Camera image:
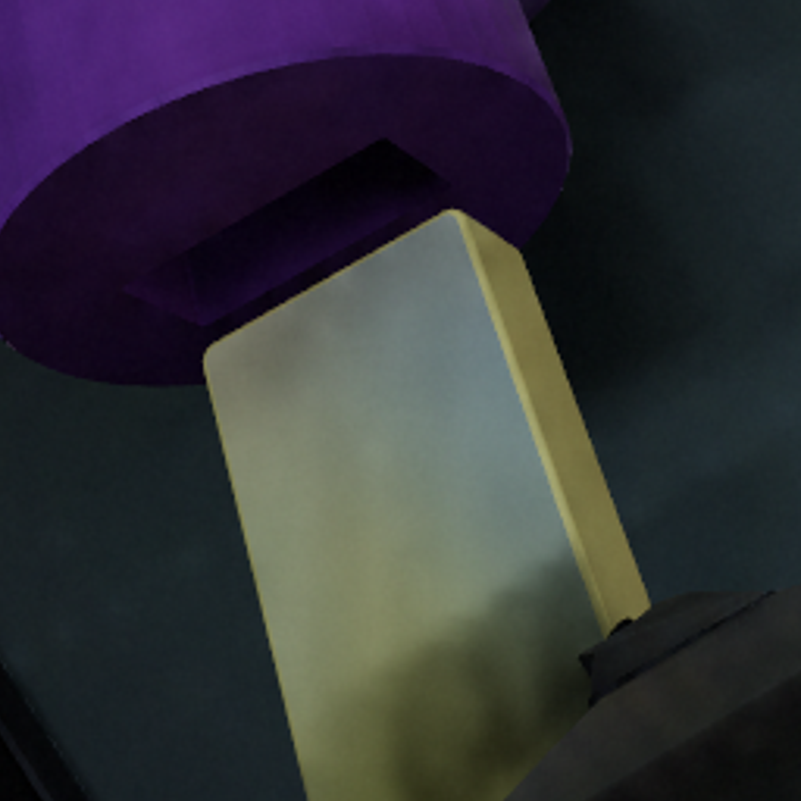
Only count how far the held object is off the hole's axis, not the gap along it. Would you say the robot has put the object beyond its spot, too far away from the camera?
No
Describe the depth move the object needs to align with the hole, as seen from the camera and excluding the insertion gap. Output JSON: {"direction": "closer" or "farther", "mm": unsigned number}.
{"direction": "farther", "mm": 3}
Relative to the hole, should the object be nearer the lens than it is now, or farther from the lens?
Farther
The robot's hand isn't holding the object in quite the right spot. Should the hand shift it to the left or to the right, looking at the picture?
It should shift it to the left.
